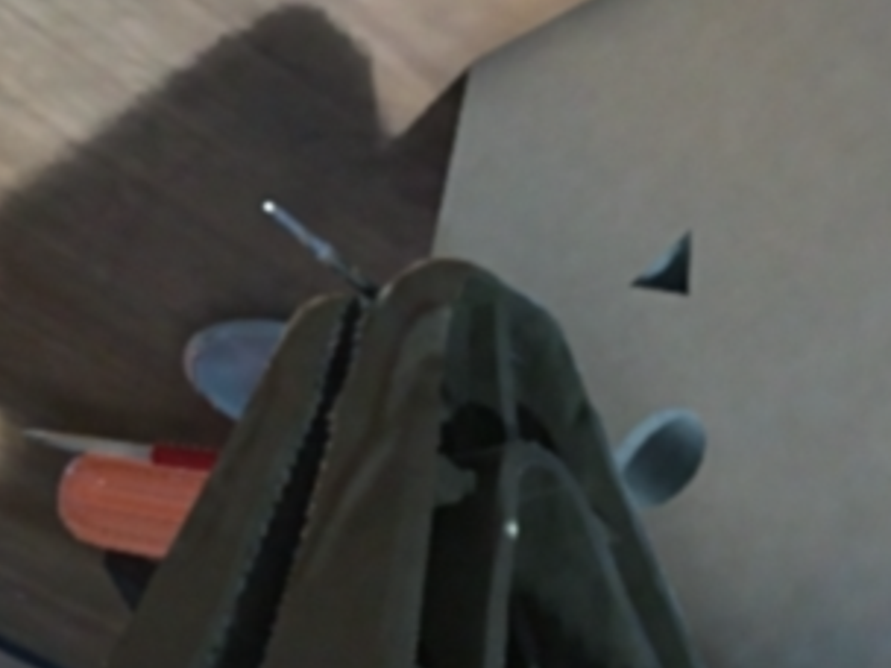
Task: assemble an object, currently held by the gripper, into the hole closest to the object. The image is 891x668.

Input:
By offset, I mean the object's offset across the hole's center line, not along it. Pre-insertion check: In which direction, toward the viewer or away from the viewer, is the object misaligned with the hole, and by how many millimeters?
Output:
Toward the viewer, 4 mm

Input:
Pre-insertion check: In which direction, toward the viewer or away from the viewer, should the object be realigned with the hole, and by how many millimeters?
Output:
Away from the viewer, 4 mm

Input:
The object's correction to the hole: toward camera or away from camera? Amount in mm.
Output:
Away from camera, 4 mm.

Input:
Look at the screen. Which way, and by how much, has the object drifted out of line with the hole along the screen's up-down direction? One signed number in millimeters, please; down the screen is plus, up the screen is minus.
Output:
+3 mm

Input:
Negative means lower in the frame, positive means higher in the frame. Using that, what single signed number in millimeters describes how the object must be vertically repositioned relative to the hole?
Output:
+3 mm

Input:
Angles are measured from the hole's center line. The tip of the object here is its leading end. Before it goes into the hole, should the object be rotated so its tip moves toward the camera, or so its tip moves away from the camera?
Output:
It should be rotated so its tip moves toward the camera.
